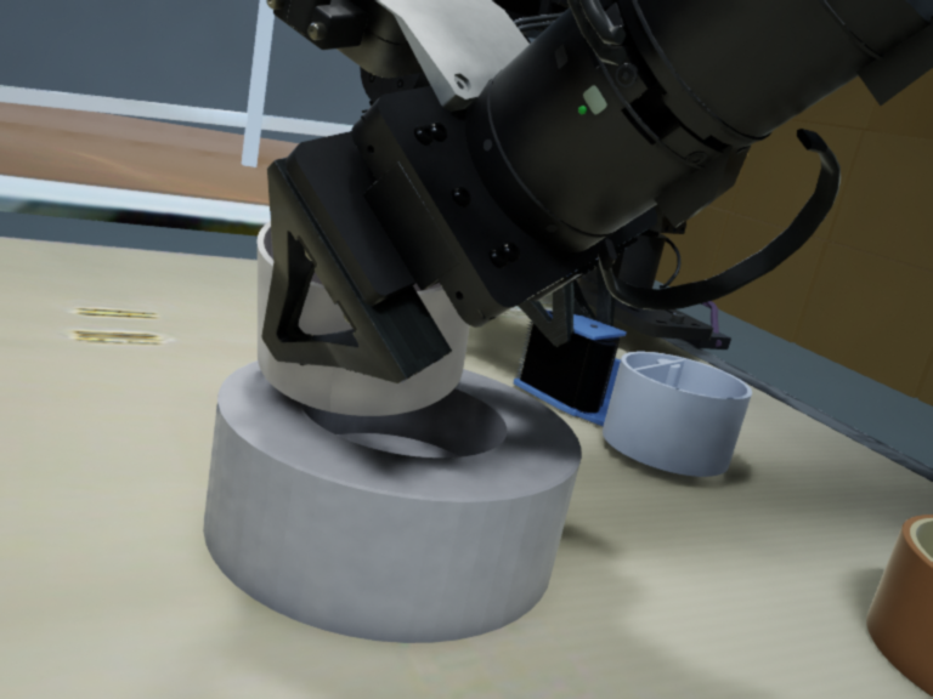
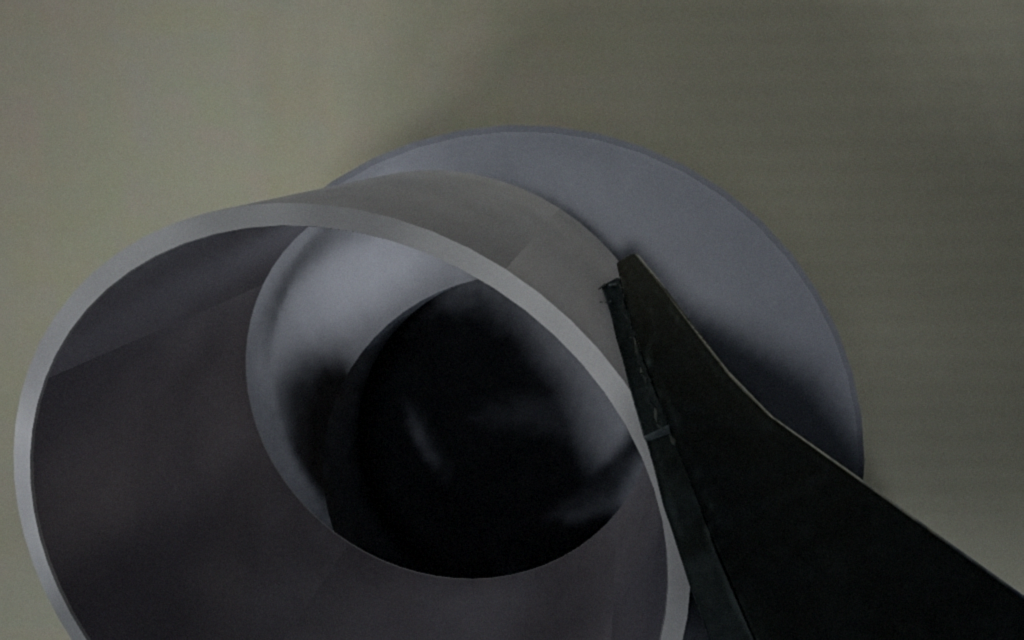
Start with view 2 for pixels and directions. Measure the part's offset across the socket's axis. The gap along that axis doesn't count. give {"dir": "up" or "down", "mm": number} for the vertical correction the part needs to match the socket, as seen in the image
{"dir": "down", "mm": 18.7}
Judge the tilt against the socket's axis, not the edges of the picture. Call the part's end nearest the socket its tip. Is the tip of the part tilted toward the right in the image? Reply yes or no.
yes
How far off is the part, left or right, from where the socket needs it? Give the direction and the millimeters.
14.1 mm left
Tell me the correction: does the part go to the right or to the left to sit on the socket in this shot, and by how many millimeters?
To the right, 14.1 millimeters
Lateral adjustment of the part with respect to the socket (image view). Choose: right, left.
Right
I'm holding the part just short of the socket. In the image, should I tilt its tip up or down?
Down
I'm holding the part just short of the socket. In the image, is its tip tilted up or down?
Up
